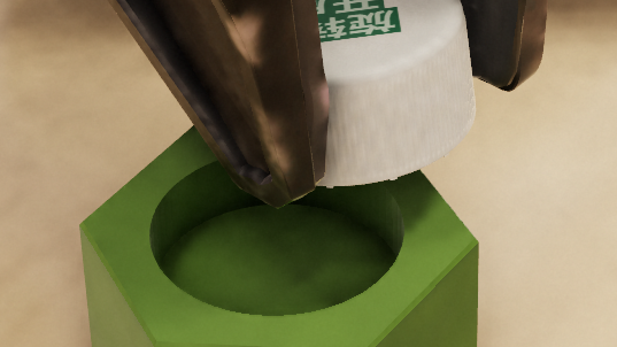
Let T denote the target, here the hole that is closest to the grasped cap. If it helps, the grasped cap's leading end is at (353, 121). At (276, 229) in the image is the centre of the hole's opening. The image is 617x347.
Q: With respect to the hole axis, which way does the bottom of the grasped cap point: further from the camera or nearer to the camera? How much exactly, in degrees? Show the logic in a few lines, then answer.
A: Bottom at (353, 121)
10 mm back along its center line: (344, 52)
If it were straight, that would be at (352, 57)
The difference has a component of 6.0 px further from the camera
At about 4.92 px/mm, that's 6.0 / 4.92 = 1.2 mm
Its rear end leans asin(1.2 / 10) = 7° that way, so its bottom points nearer to the camera
Answer: nearer, 7 degrees
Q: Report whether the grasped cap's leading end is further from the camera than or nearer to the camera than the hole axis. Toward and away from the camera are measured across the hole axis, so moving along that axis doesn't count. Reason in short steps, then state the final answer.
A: Bottom at (353, 121), hole at (276, 229)
Gap along the axis ≈ 9.6 mm
Pushed straight in, it lands at (355, 181)
Its miss has a component of 45.8 px further from the camera
Scale that way ≈ 5.15 px/mm
Offset = 45.8 / 5.15 = 8.9 mm
Answer: further
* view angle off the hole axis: 49 degrees
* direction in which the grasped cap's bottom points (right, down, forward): [0.17, 0.86, 0.49]
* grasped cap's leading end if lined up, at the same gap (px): (273, 169)
